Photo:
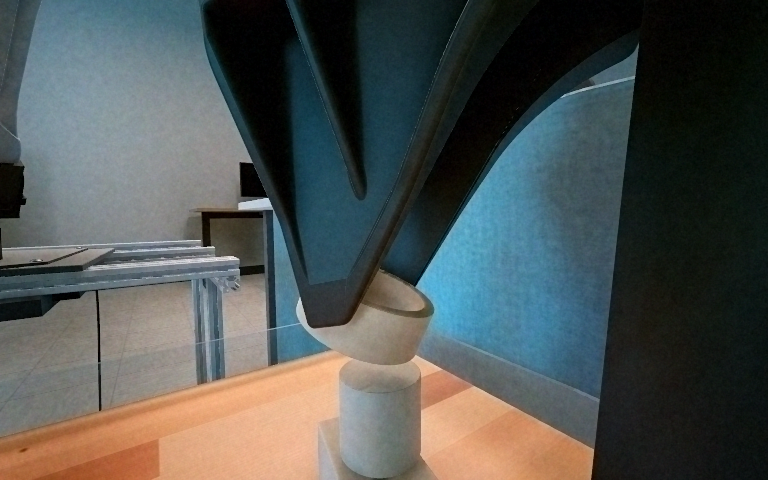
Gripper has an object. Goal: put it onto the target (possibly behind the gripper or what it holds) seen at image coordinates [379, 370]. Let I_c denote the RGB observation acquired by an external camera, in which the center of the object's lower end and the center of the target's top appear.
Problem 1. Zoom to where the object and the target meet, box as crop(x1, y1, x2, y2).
crop(250, 230, 500, 480)
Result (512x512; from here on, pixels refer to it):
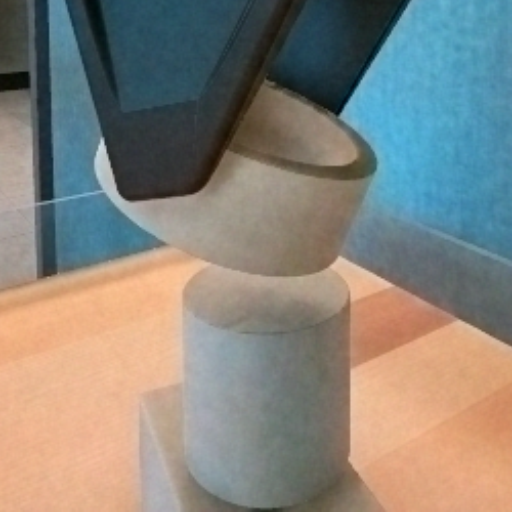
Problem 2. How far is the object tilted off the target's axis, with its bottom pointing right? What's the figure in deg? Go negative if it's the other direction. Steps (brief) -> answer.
Bottom at (220, 196)
10 mm back along its center line: (243, 139)
If it were straight, that would be at (219, 133)
The difference has a component of 24.0 px right
At about 6.51 px/mm, that's 24.0 / 6.51 = 3.7 mm
Its top leans asin(3.7 / 10) = 22° that way, so its bottom points left
So: -22
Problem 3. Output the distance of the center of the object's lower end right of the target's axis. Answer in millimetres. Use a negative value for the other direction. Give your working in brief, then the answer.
Bottom at (220, 196), target at (266, 287)
Gap along the axis ≈ 19.4 mm
Pushed straight on, it lands at (222, 316)
Its miss has a component of 44.1 px left
Scale that way ≈ 6.08 px/mm
Offset = 44.1 / 6.08 = 7.3 mm
So: -7.3
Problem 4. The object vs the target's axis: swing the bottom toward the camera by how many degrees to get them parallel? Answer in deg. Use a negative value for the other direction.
6
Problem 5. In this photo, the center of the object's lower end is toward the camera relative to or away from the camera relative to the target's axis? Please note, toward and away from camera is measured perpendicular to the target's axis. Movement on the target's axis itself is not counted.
Toward
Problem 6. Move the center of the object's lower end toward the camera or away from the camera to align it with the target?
Away
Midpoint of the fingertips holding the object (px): (244, 163)
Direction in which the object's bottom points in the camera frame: [-0.37, 0.92, 0.15]
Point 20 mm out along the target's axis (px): (265, 173)
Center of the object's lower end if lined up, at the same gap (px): (265, 177)
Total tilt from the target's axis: 22°
